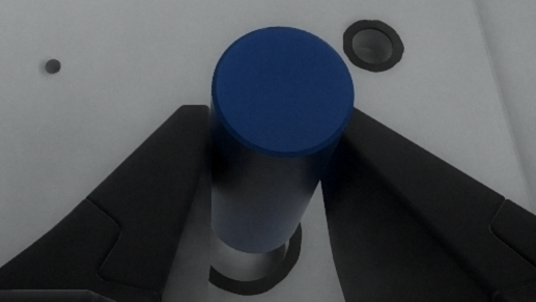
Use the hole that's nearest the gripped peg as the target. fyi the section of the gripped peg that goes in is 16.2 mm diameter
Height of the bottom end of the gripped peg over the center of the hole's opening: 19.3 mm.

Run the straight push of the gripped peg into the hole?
Yes. It's lined up and straight, so push it straight in.
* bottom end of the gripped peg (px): (253, 204)
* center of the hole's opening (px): (244, 234)
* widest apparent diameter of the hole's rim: 93 px
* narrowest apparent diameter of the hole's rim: 88 px
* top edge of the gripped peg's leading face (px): (251, 158)
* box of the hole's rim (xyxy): [199, 189, 289, 281]
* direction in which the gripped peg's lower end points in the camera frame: [0.00, 0.49, 0.87]
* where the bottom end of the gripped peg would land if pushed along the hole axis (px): (246, 232)
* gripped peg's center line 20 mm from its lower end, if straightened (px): (261, 167)
